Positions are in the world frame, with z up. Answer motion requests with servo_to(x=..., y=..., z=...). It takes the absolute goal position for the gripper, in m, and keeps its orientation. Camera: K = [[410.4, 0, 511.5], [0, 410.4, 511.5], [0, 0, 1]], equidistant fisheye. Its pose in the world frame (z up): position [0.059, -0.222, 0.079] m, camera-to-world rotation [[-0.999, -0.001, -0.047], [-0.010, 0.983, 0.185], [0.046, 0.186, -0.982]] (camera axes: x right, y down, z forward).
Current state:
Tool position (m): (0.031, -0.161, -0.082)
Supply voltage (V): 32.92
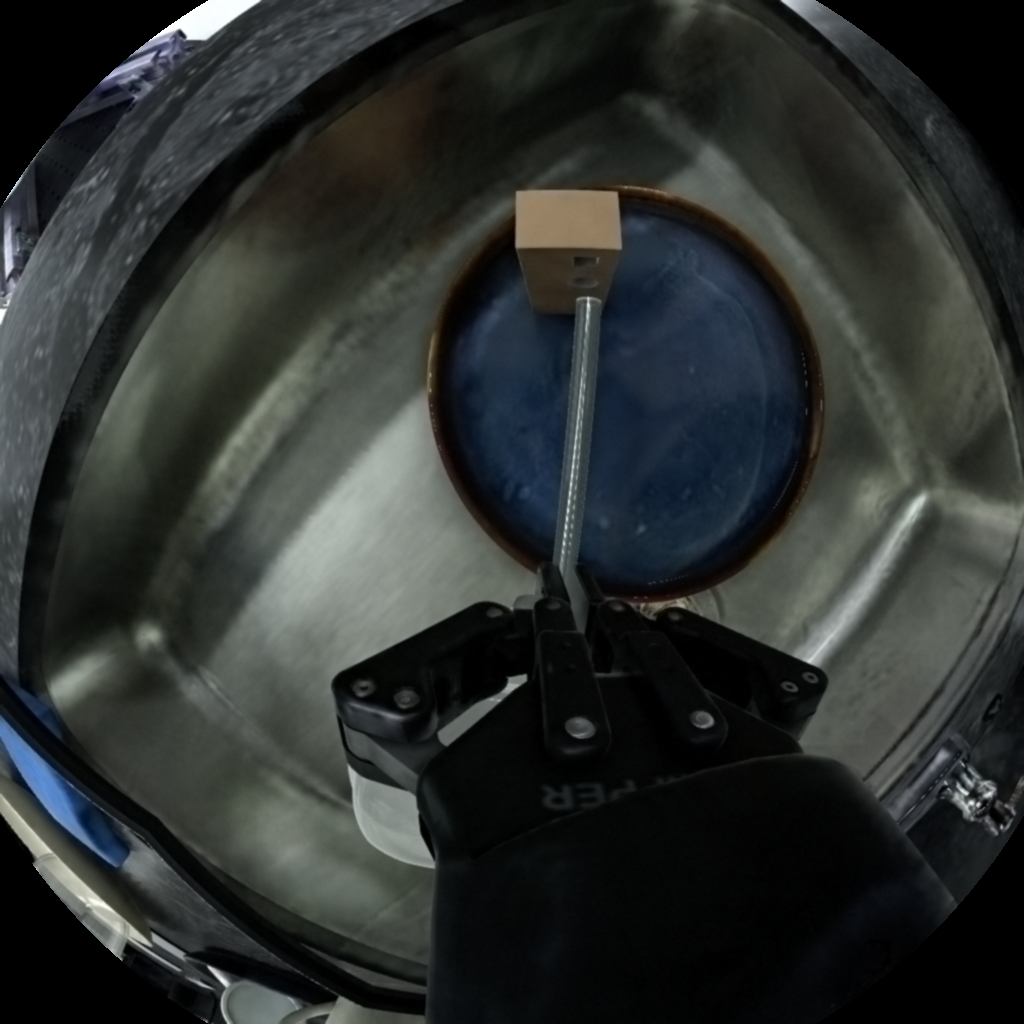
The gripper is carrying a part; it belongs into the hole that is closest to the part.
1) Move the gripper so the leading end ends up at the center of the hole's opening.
servo_to(x=0.033, y=-0.168, z=-0.080)
